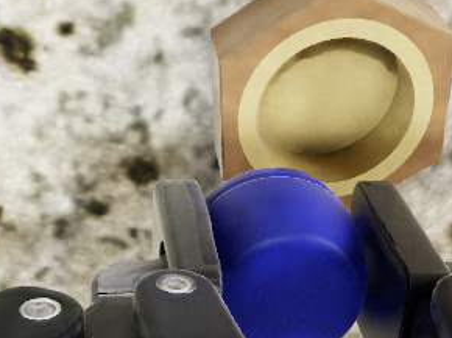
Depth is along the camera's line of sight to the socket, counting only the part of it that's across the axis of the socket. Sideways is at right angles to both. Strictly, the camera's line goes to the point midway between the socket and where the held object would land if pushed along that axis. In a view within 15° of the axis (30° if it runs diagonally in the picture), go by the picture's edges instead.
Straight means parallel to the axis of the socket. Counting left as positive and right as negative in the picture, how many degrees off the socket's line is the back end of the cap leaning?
-2°
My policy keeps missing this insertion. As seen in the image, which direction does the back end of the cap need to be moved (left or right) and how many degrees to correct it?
Left, 2 degrees
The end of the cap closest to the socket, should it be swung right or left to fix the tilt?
It should be swung right.
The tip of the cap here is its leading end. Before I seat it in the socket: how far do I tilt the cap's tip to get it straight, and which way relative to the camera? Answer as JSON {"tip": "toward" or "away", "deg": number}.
{"tip": "toward", "deg": 4}
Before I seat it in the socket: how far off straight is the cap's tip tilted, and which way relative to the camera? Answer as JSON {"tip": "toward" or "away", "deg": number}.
{"tip": "away", "deg": 4}
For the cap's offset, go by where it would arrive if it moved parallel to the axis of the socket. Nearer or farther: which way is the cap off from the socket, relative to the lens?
Farther
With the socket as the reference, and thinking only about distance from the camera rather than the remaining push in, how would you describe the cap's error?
Further from the camera than the target
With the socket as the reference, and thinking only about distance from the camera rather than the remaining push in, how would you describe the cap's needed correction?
Closer to the camera
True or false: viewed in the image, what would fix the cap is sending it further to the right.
True
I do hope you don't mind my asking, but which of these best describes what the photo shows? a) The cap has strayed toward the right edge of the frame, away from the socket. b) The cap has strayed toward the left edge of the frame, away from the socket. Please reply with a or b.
b
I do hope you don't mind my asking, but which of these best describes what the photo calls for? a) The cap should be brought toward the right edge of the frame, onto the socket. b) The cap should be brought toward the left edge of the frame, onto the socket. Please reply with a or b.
a
